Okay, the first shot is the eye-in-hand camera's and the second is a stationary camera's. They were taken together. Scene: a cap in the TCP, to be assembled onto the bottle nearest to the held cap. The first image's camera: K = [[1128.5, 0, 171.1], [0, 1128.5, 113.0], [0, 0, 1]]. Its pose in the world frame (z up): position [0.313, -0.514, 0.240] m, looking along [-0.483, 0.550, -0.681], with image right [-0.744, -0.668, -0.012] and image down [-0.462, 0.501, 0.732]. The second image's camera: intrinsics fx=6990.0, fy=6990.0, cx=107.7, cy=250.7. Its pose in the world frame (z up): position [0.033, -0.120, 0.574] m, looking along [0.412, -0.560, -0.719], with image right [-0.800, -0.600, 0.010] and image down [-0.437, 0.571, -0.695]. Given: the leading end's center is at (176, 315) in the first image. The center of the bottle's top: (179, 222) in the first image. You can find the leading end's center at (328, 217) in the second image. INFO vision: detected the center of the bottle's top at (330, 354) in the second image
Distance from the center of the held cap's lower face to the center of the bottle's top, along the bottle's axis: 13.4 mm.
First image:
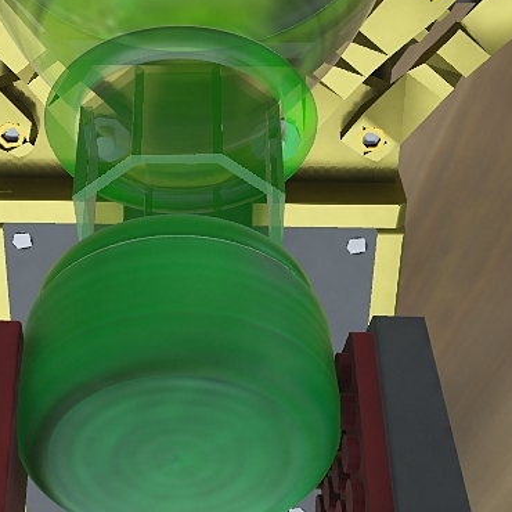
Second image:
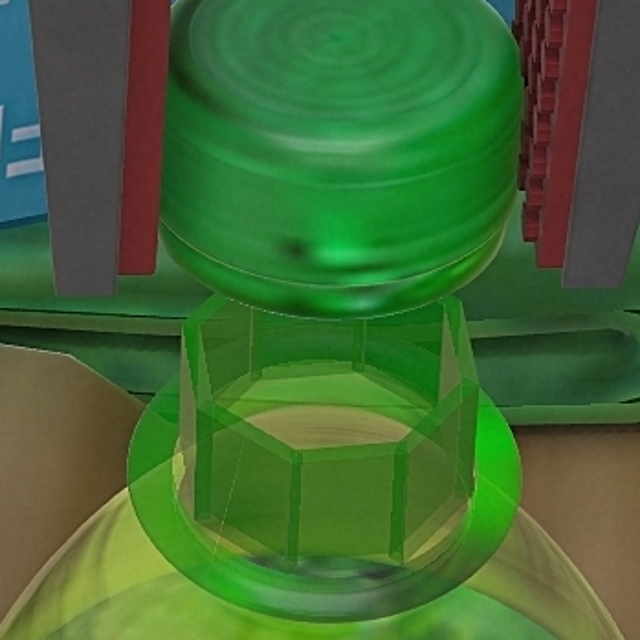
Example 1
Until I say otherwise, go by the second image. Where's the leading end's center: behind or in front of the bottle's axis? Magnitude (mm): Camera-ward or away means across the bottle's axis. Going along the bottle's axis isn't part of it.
2 mm behind
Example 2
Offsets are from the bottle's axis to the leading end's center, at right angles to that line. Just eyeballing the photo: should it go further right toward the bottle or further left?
It should go further right.
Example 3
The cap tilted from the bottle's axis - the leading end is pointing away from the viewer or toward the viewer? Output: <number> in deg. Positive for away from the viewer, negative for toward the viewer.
-10
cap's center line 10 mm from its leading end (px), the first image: (177, 395)
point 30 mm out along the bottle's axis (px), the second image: (342, 88)
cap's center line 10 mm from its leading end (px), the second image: (332, 113)
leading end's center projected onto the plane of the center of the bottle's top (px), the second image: (323, 334)
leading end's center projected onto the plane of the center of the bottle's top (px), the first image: (177, 209)
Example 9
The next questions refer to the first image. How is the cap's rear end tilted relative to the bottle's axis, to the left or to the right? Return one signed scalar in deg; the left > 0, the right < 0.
-1
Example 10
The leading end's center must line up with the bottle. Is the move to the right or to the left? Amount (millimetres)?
0 mm
